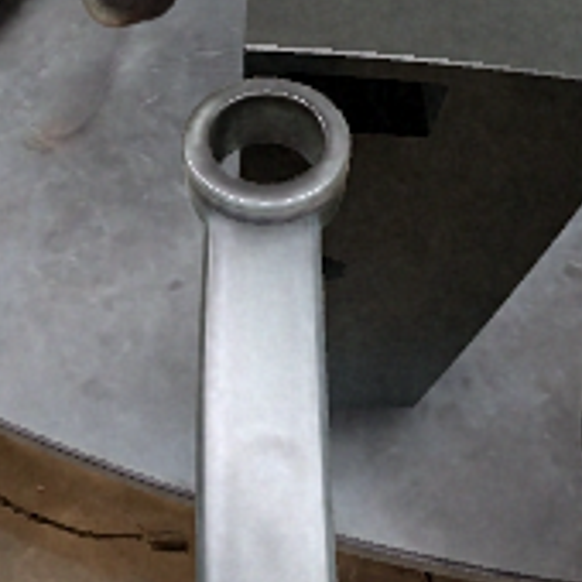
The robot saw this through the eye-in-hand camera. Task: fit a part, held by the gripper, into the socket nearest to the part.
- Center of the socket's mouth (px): (362, 106)
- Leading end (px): (267, 100)
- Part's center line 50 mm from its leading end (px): (261, 517)
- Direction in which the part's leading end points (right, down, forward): [-0.02, -0.84, 0.54]
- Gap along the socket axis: 1.1 mm
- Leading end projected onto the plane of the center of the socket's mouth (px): (267, 94)
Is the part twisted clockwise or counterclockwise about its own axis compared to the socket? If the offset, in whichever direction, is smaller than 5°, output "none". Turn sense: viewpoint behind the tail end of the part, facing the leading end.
none
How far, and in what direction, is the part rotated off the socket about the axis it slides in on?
3.1 degrees counterclockwise
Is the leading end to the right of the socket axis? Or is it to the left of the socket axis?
Left
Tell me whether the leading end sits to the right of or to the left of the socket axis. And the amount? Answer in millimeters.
Left, 12.1 mm
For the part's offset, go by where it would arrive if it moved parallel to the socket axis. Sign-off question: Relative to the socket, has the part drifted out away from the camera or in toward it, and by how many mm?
In toward the camera, 3.2 mm
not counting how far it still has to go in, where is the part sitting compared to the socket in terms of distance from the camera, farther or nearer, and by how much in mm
nearer, 3.2 mm
